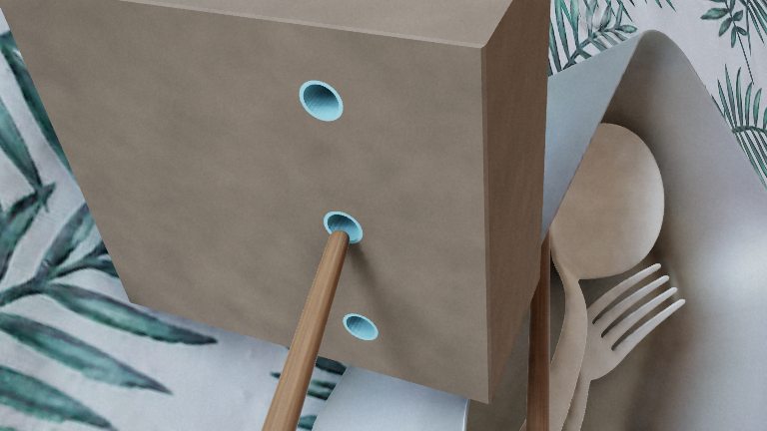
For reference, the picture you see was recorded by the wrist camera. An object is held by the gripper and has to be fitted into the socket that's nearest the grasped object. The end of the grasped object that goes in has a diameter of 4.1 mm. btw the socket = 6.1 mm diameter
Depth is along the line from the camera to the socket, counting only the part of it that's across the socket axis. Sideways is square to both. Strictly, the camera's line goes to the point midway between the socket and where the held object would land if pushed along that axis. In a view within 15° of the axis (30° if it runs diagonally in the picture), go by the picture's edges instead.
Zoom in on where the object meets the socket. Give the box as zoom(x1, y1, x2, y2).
zoom(230, 170, 390, 330)
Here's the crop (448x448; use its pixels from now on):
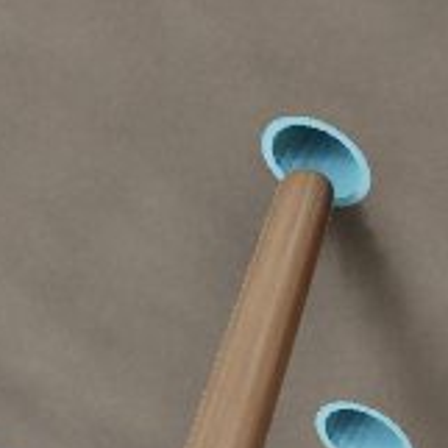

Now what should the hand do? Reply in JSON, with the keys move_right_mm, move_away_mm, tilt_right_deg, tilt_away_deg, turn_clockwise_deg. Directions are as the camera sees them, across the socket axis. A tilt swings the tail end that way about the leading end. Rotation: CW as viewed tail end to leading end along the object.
{"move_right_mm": -0.3, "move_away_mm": -0.4, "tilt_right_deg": -12, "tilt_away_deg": -1, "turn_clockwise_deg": 0}
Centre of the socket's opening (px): (315, 162)
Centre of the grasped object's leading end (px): (311, 179)
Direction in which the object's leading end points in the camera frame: [0.21, -0.75, 0.62]
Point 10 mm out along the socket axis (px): (246, 271)
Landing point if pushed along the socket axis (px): (318, 167)
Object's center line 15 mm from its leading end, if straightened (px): (203, 348)
